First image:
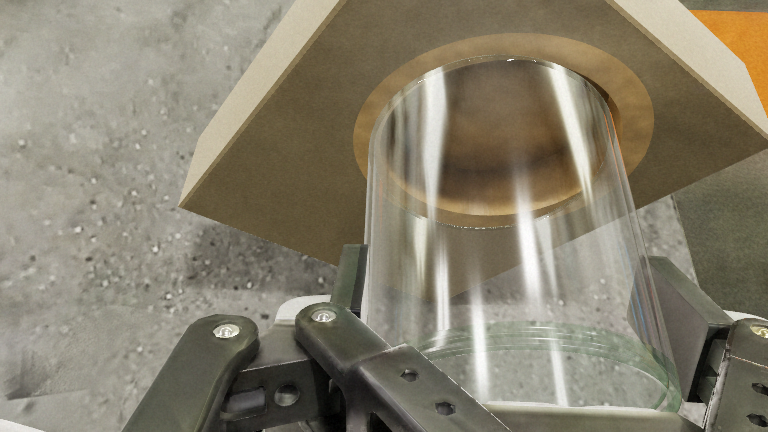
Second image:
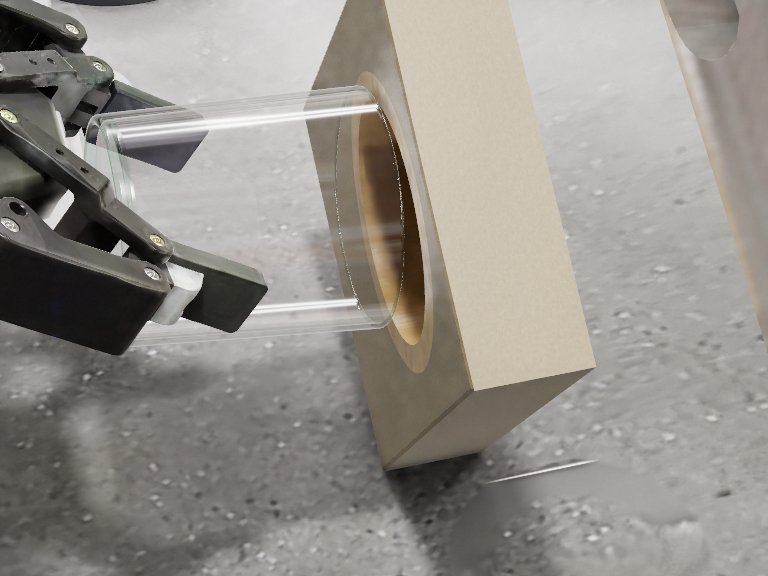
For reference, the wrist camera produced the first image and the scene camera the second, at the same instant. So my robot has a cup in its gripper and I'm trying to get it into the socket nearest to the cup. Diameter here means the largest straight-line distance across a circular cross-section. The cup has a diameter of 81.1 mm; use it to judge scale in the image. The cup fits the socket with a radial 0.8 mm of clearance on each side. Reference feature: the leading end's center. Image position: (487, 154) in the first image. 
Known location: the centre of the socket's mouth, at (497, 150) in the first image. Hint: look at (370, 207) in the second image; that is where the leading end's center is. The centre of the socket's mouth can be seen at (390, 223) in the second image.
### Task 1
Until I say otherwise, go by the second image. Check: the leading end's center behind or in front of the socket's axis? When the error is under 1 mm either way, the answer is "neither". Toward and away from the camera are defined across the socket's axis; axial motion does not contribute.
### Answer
neither
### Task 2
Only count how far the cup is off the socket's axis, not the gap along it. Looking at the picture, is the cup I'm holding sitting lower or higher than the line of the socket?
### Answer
higher
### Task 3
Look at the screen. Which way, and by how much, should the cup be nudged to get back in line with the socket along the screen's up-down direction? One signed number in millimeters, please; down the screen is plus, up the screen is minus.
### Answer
+6.4 mm
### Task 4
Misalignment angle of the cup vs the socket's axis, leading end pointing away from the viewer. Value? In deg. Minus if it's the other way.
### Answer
4
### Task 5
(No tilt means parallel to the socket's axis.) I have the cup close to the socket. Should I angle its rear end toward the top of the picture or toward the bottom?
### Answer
Bottom
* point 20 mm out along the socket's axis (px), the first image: (500, 197)
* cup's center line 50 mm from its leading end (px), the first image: (499, 277)
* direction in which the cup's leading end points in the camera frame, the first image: [0.05, -0.77, 0.63]
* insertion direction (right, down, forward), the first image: [0.06, -0.84, 0.55]
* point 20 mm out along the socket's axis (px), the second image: (332, 233)
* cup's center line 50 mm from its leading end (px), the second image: (224, 220)
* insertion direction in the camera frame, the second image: [0.96, -0.18, 0.20]
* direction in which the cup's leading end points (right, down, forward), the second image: [0.96, -0.10, 0.27]
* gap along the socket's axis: 5.5 mm
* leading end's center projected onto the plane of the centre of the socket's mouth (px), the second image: (386, 204)
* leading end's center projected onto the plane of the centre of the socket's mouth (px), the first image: (487, 141)
